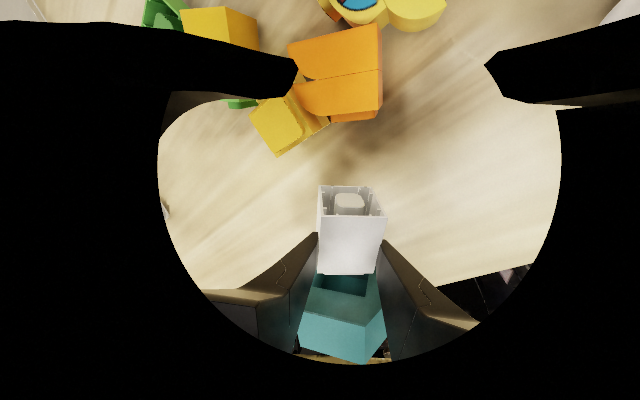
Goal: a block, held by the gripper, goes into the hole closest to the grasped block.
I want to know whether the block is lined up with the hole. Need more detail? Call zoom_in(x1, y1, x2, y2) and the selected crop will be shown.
zoom_in(250, 160, 400, 310)
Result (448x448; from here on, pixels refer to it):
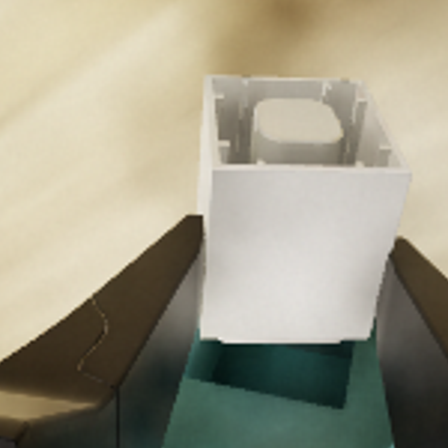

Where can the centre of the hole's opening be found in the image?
[272, 325]

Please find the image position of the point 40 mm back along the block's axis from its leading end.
[295, 132]

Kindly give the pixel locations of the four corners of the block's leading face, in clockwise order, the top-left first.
[207, 249], [322, 251], [348, 345], [212, 344]

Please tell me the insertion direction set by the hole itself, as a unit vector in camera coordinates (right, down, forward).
[0.09, 0.88, 0.46]

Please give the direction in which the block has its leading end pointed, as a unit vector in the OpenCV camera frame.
[-0.05, 0.86, 0.51]

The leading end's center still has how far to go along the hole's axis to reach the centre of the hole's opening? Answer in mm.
8.9 mm

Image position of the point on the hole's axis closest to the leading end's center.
[270, 294]

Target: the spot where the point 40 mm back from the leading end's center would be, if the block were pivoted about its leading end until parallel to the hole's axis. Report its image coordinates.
[263, 126]

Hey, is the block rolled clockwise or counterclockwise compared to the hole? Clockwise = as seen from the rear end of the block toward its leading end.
counterclockwise

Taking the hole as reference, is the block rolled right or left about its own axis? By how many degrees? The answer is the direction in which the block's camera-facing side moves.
right, 20.1°

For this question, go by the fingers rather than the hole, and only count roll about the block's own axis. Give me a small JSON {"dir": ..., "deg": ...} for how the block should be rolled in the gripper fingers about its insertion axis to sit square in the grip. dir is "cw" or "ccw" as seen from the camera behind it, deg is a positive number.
{"dir": "cw", "deg": 9.5}

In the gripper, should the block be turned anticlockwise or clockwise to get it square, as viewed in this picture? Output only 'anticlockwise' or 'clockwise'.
clockwise

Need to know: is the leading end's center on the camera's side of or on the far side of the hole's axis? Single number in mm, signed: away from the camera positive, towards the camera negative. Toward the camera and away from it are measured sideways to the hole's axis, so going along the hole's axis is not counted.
0.1

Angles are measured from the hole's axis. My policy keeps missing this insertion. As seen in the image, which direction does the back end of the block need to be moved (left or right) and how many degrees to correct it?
Left, 8.2 degrees

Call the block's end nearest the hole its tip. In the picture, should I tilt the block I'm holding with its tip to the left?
No

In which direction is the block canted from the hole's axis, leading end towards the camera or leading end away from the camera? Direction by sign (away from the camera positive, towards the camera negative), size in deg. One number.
3.1

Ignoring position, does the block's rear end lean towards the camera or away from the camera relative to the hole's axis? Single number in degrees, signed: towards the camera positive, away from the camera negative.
3.1
